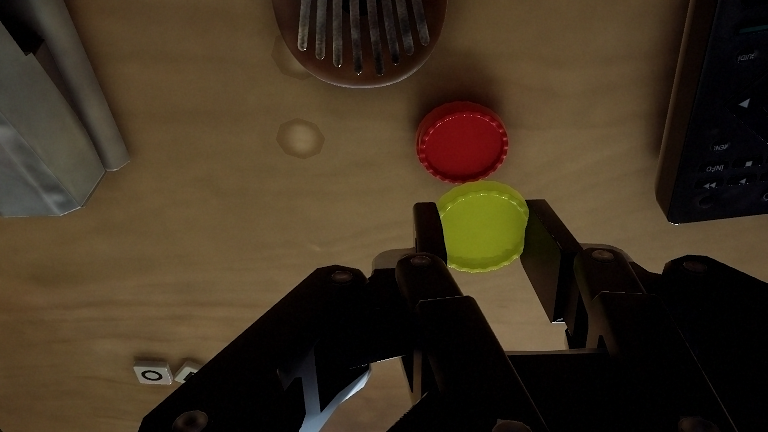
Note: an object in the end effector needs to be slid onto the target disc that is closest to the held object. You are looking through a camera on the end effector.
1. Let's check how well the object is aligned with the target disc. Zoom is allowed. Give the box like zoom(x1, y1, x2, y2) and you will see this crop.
zoom(340, 80, 550, 290)
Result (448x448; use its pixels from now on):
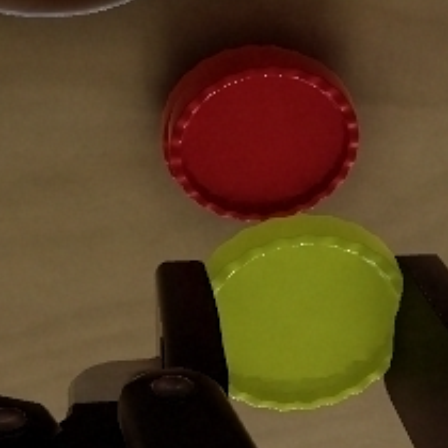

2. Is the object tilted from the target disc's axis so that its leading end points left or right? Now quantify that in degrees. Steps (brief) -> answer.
Leading end at (295, 303)
10 mm back along its center line: (305, 345)
If it were straight, that would be at (303, 351)
The difference has a component of 3.0 px right
At about 7.18 px/mm, that's 3.0 / 7.18 = 0.4 mm
Its tail end leans asin(0.4 / 10) = 2° that way, so its leading end points left
Final answer: left, 2°

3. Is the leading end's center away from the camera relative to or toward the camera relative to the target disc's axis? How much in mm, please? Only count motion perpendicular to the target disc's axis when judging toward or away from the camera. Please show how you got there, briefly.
Leading end at (295, 303), target disc at (264, 149)
Gap along the axis ≈ 34.6 mm
Pushed straight on, it lands at (270, 165)
Its miss has a component of 17.4 px away from the camera
Scale that way ≈ 4.78 px/mm
Offset = 17.4 / 4.78 = 3.6 mm
Final answer: away, 3.6 mm

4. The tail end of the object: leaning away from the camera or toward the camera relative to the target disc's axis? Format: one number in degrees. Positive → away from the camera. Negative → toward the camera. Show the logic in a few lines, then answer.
If it were straight, the object would be seen about 44° from end-on
It's seen about 37° from end-on
Its tail end leans 44 - 37 = 7° toward the camera, so its leading end points away from the camera
Final answer: -7

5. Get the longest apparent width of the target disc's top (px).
192 px

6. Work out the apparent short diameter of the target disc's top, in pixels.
154 px

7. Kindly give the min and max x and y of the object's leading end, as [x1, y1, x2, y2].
[188, 212, 403, 386]

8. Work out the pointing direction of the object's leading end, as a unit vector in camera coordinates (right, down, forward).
[-0.01, -0.58, 0.82]

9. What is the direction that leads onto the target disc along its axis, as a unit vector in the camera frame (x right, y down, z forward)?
[0.01, -0.67, 0.74]
